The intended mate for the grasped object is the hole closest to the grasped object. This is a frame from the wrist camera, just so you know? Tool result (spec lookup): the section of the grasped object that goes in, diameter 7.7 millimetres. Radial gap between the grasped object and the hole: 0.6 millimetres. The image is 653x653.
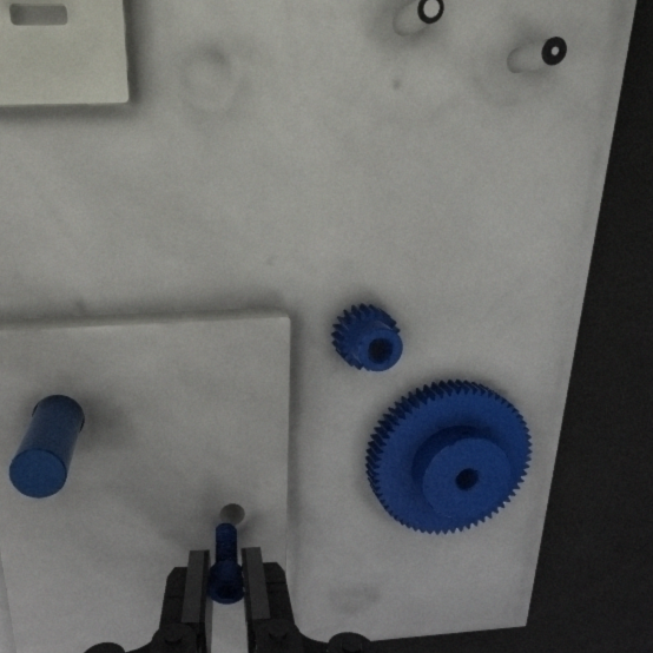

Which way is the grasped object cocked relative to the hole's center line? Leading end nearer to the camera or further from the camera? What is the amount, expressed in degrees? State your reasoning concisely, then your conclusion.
Leading end at (226, 530)
20 mm back along its center line: (226, 575)
If it were straight, that would be at (233, 567)
The difference has a component of 7.9 px further from the camera
At about 2.48 px/mm, that's 7.9 / 2.48 = 3.2 mm
Its rear end leans asin(3.2 / 20) = 9° that way, so its leading end points nearer to the camera
Answer: nearer, 9 degrees
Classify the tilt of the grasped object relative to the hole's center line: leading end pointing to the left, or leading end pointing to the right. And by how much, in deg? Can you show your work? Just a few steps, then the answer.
Leading end at (226, 530)
20 mm back along its center line: (226, 575)
If it were straight, that would be at (233, 567)
The difference has a component of 8.4 px to the left
At about 3.01 px/mm, that's 8.4 / 3.01 = 2.8 mm
Its rear end leans asin(2.8 / 20) = 8° that way, so its leading end points to the right
Answer: right, 8 degrees
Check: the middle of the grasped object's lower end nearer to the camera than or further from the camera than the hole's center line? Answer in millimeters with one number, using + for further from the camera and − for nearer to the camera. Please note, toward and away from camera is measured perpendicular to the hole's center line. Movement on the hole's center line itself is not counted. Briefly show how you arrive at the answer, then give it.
Leading end at (226, 530), hole at (232, 515)
Gap along the axis ≈ 1.3 mm
Pushed straight in, it lands at (225, 528)
Its miss has a component of 11.5 px further from the camera
Scale that way ≈ 2.33 px/mm
Offset = 11.5 / 2.33 = 4.9 mm
Answer: 4.9
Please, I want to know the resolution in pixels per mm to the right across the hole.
2.8
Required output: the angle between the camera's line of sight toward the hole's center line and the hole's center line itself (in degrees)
35 degrees
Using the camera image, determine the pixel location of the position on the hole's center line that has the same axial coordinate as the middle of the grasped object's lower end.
(232, 517)
